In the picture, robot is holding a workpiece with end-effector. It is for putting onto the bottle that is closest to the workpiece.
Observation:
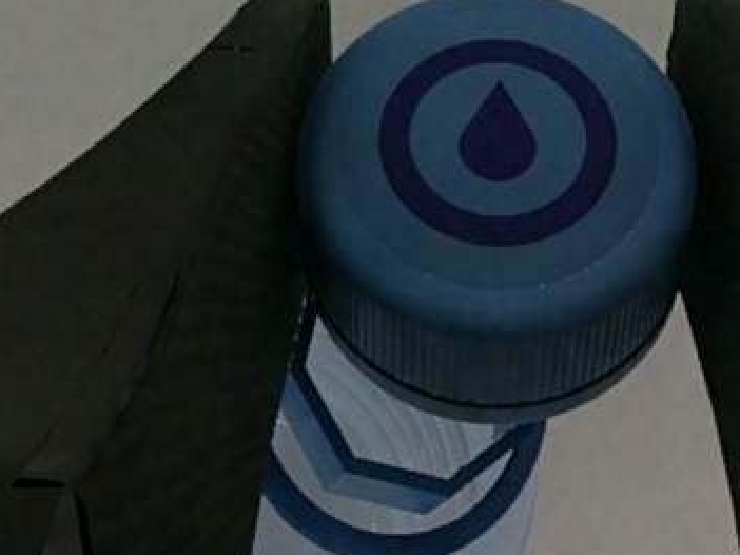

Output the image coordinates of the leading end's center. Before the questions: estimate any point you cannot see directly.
(493,229)
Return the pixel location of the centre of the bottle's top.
(422,343)
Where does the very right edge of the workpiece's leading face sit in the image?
(680,221)
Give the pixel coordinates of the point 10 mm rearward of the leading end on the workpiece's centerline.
(496,160)
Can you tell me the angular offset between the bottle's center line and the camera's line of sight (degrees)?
19°
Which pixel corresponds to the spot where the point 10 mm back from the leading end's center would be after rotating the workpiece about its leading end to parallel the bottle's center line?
(529,186)
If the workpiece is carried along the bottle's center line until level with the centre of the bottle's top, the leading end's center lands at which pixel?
(426,307)
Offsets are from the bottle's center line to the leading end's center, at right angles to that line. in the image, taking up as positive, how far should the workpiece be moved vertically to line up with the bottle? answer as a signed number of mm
-3.3 mm
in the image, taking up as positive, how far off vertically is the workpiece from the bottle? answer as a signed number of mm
+3.3 mm
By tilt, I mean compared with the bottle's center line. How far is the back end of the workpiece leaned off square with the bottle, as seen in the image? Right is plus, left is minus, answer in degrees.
-14°
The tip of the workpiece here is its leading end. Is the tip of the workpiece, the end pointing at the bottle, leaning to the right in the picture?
Yes
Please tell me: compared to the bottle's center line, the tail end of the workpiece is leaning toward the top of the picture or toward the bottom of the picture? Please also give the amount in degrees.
up, 11°
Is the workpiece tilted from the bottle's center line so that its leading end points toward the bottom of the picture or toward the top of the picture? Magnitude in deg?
down, 11°
